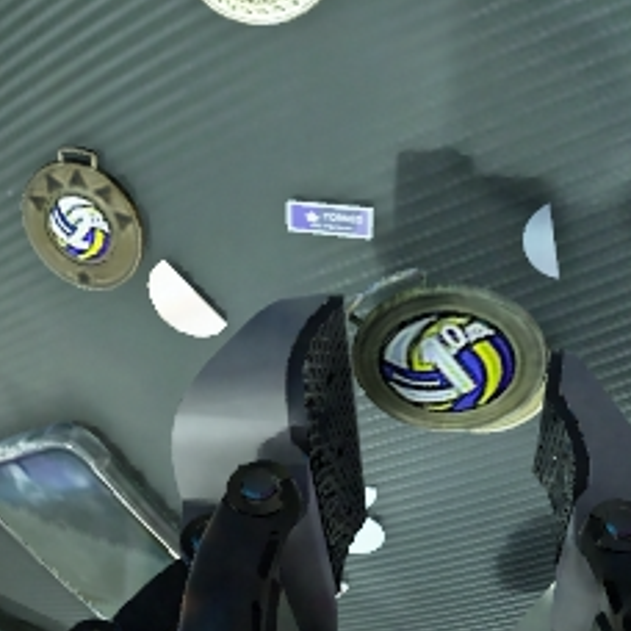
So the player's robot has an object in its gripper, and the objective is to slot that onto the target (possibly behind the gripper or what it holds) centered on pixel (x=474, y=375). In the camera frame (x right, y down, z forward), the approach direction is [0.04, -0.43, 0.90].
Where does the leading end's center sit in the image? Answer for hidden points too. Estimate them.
(443, 354)
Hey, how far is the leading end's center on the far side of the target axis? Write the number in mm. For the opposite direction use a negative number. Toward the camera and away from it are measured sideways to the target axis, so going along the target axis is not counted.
-30
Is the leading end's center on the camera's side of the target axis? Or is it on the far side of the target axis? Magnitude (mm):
camera's side, 30 mm
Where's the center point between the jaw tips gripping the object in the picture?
(450, 361)
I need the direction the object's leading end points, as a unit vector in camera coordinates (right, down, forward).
[0.03, -0.50, 0.86]
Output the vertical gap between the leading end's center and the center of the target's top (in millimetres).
30 mm
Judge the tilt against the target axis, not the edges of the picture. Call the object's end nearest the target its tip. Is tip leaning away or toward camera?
toward
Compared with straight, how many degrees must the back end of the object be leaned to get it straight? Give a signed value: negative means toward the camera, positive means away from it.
-5°
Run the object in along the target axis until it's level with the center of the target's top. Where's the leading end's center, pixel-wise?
(449, 276)
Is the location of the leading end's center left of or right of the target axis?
left
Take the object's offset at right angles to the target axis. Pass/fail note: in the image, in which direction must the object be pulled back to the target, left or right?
Right
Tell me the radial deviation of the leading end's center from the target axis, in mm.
30 mm
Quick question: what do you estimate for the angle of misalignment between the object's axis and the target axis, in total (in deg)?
5°
